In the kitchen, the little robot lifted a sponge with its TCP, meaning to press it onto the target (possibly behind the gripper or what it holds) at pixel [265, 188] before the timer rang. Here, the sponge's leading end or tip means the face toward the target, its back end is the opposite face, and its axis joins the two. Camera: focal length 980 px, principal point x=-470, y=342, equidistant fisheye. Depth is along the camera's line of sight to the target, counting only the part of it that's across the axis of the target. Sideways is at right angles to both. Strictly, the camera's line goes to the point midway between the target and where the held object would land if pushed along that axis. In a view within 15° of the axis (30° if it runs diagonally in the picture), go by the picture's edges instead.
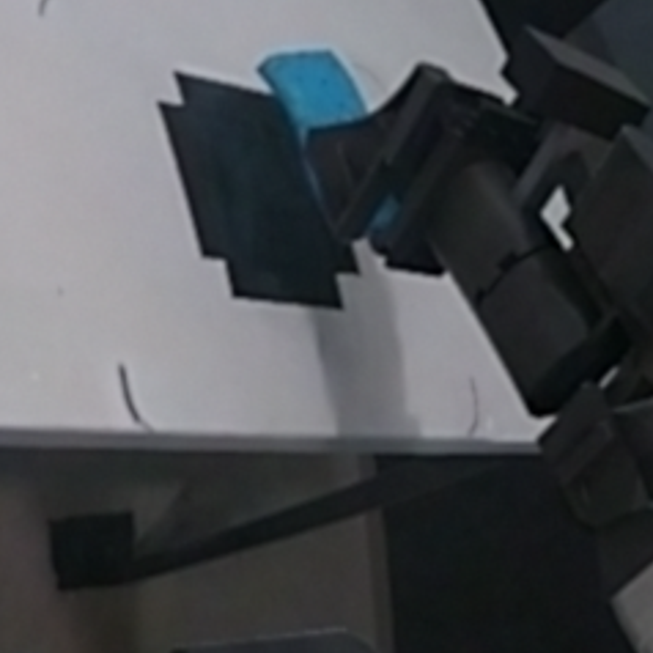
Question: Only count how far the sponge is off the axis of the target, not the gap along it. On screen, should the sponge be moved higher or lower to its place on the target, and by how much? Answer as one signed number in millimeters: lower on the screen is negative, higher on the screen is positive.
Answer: +6 mm
